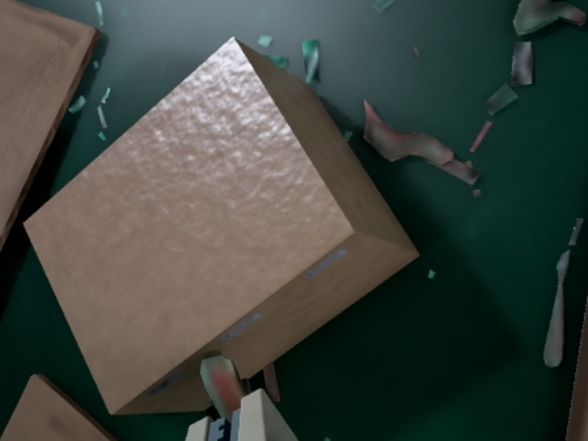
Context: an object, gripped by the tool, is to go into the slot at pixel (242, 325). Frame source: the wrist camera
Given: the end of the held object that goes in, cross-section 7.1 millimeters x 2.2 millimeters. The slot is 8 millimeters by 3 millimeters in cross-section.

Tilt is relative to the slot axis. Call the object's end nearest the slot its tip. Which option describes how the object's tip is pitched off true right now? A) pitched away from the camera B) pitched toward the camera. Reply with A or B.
B
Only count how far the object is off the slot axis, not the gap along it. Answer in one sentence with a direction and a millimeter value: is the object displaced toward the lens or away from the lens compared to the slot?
It is displaced 2.8 mm away from the lens.
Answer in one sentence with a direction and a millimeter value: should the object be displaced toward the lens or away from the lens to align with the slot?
It should be displaced 2.8 mm toward the lens.
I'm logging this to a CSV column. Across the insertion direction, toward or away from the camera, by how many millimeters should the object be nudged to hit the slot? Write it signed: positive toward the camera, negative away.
2.8
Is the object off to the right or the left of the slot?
It's off to the left.
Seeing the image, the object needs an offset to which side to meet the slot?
The right
